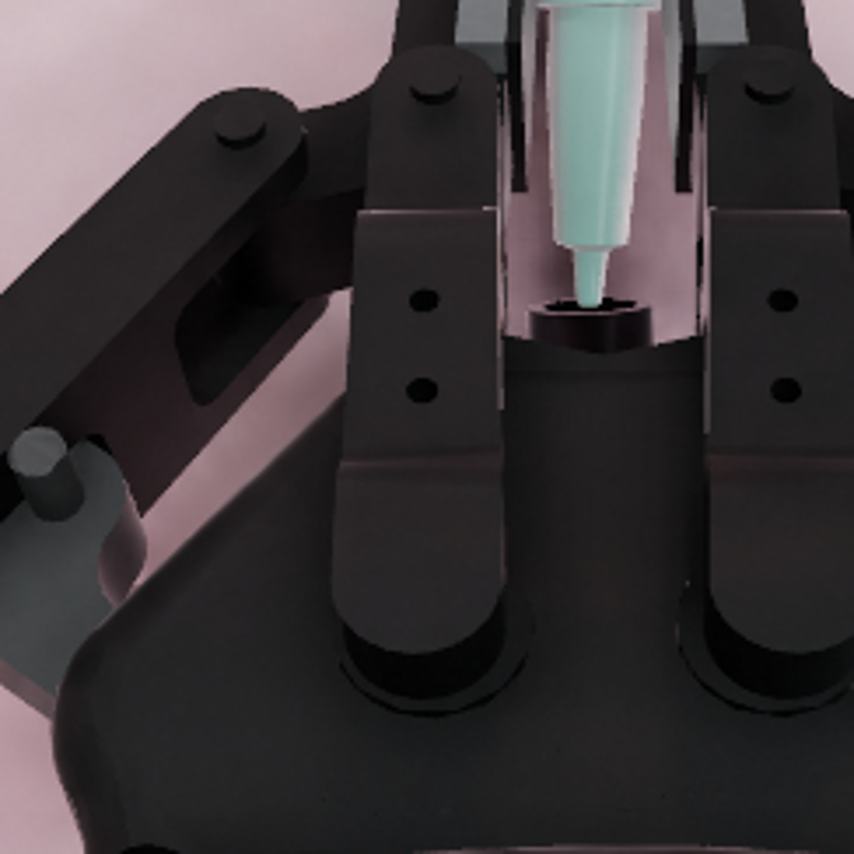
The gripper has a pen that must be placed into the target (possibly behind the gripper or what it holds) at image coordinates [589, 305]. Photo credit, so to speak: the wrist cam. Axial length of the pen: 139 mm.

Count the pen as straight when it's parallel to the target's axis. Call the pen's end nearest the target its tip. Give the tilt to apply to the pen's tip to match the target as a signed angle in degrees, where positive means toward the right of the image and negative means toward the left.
+4.0°
